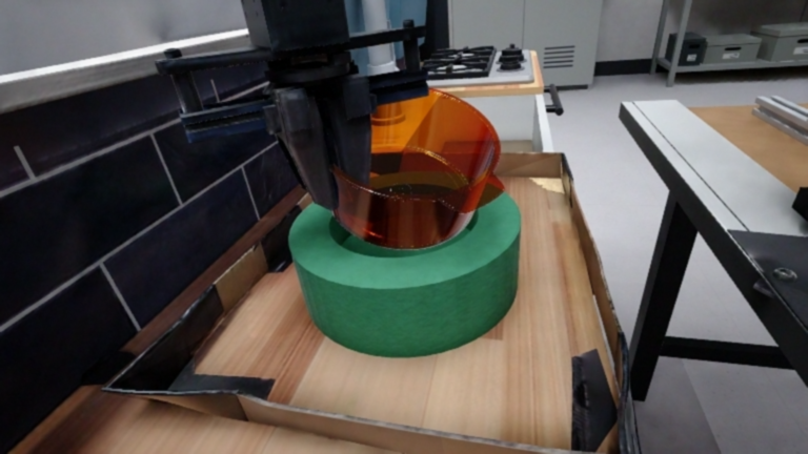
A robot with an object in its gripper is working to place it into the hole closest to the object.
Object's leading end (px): (401,193)
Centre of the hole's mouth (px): (402,215)
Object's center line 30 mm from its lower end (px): (406,148)
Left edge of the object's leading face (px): (326,192)
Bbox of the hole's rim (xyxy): [328, 183, 478, 257]
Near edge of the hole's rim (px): (407,256)
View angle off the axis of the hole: 62 degrees
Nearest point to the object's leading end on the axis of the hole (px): (400,191)
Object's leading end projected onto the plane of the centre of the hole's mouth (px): (403,217)

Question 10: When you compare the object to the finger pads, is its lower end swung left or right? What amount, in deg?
0 degrees

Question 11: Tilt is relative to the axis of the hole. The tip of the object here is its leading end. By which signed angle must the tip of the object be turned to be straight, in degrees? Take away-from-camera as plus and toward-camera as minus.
-20°

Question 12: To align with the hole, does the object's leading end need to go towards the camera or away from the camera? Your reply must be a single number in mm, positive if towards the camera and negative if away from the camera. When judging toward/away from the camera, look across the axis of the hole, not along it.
-3

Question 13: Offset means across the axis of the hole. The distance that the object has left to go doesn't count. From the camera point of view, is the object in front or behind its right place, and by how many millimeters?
In front, 3 mm
